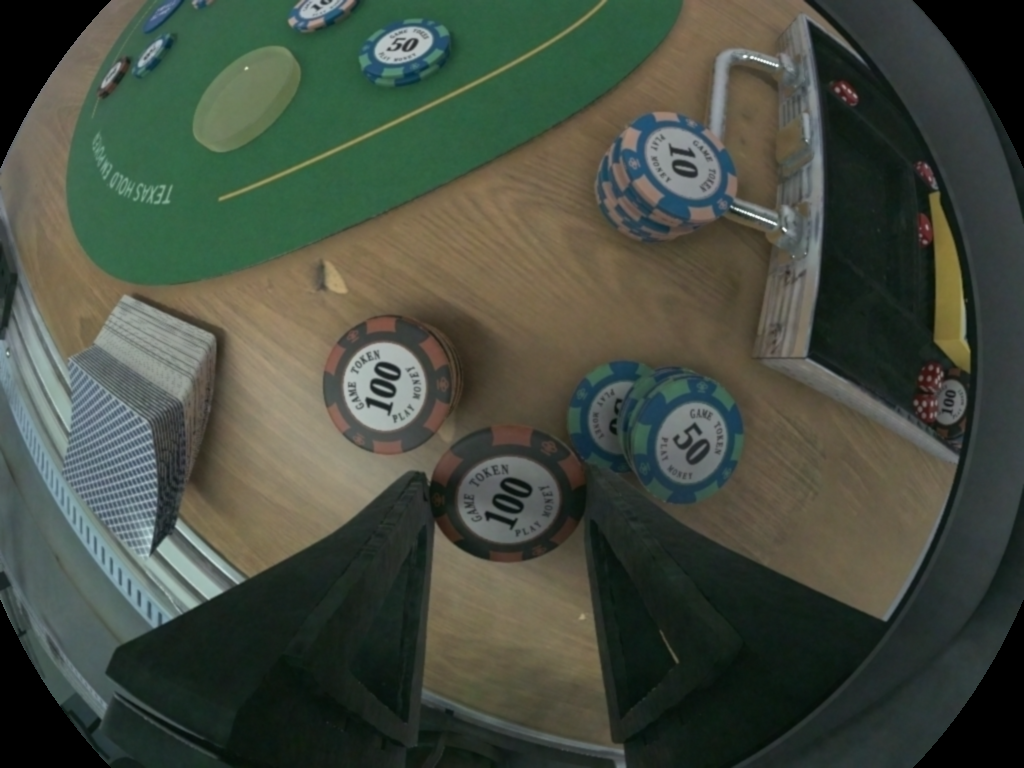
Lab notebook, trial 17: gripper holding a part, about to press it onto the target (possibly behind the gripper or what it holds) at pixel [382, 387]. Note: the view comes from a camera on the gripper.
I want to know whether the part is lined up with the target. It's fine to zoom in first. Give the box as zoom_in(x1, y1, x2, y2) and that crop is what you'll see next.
zoom_in(140, 90, 730, 680)
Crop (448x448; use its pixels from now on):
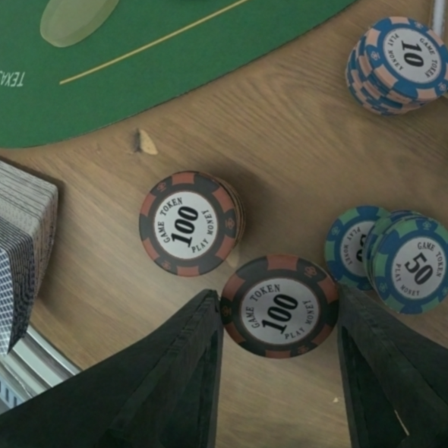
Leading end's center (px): x=279, y=308
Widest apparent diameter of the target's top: 106 px
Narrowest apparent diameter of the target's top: 98 px
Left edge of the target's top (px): x=137, y=225
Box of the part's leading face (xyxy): [220, 253, 338, 354]
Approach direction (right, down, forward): [-0.02, -0.06, 1.00]
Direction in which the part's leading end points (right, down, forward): [-0.03, -0.23, 0.97]
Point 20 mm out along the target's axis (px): x=164, y=229
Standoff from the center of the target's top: 12.1 mm
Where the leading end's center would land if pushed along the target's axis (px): x=279, y=297
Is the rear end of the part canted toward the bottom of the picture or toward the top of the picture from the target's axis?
Down
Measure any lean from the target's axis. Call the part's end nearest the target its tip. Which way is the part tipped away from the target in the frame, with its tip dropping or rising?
rising
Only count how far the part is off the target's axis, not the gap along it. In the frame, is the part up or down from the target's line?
It's down from the line in the frame.
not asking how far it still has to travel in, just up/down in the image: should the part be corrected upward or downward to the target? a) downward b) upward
b
